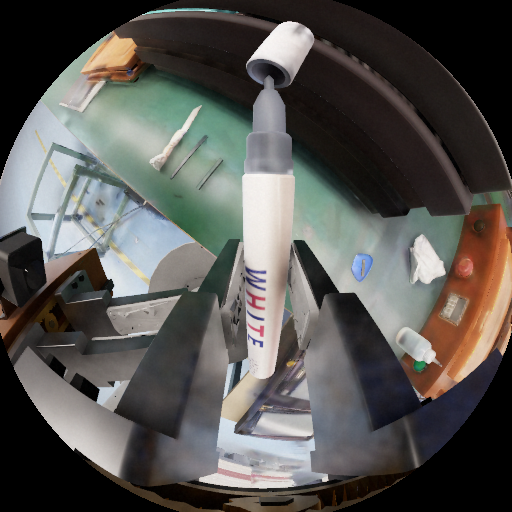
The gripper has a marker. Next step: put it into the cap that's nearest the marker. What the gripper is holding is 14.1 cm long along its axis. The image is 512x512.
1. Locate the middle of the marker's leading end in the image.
(269, 75)

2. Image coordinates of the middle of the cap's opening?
(268, 74)

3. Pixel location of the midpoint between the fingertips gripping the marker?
(266, 258)

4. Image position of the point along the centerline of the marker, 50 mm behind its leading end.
(267, 222)

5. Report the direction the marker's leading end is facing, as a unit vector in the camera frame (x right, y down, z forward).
[0.00, -0.89, -0.45]

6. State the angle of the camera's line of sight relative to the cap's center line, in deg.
51°

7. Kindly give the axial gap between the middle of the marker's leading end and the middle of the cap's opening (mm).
0.3 mm

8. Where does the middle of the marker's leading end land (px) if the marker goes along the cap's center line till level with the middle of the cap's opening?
(269, 75)

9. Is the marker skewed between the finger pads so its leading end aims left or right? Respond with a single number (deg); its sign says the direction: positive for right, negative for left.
0

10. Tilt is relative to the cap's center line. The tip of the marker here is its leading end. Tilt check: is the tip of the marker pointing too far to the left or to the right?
left

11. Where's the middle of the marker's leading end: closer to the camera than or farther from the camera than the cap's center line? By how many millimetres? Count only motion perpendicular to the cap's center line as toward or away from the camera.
Farther, 0.1 mm

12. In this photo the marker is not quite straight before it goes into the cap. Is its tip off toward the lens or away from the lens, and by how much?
Toward the lens, 6°

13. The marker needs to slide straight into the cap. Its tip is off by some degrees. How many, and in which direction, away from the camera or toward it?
6 degrees, toward the camera.
